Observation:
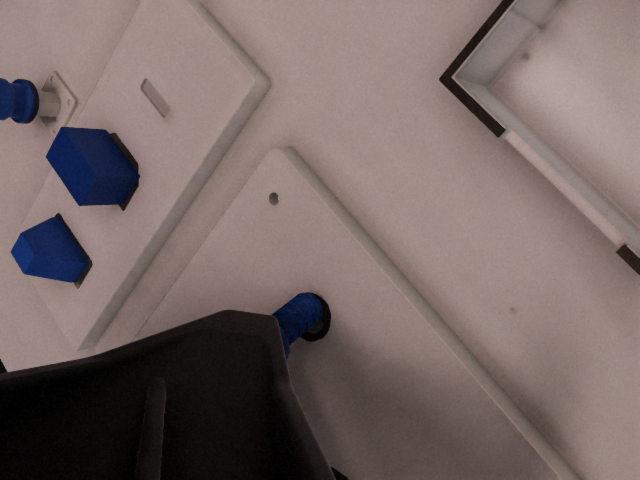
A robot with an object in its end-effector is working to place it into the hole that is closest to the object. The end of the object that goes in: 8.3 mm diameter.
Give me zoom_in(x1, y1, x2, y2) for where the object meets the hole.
zoom_in(240, 260, 340, 360)
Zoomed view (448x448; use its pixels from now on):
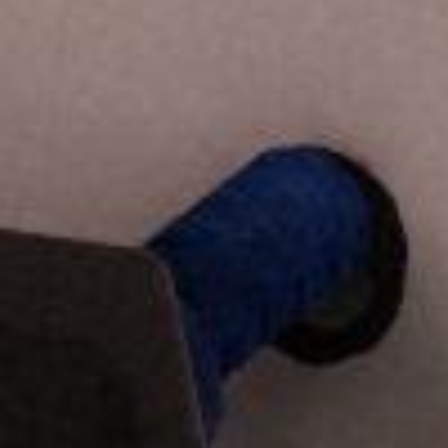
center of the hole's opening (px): [313, 255]
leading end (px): [306, 211]
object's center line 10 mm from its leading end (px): [217, 284]
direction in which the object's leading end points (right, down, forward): [0.47, -0.31, 0.83]
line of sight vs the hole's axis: 37 degrees
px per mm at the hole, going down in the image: 17.6
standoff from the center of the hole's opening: 2.3 mm
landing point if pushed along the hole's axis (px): [330, 204]
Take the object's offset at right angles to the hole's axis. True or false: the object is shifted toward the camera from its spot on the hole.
True
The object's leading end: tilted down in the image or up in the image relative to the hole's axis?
up
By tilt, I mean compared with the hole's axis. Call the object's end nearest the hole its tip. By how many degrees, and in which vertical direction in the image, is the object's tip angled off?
15° up
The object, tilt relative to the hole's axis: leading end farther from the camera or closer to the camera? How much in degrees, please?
farther, 1 degree
